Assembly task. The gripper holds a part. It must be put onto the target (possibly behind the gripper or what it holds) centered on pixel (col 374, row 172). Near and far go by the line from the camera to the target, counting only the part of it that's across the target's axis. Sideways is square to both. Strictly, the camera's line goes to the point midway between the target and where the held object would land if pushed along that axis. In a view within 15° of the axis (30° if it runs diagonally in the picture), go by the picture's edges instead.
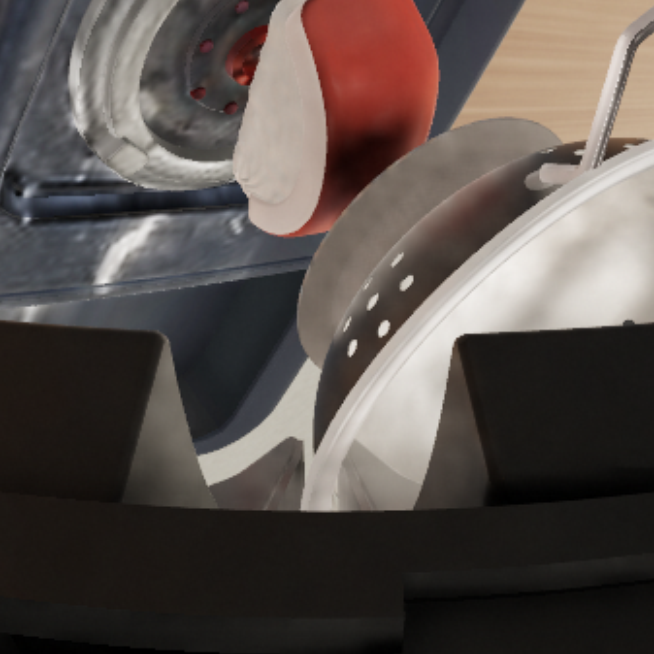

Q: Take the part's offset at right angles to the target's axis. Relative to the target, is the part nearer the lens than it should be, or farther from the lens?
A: Farther

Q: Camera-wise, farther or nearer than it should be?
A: Farther

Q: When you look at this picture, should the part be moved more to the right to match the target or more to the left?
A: right

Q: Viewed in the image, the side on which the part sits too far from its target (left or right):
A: Left

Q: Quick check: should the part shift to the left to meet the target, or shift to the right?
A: It should shift to the right.

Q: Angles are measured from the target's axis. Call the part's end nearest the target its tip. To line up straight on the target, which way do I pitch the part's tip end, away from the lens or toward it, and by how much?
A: Toward the lens, 11°
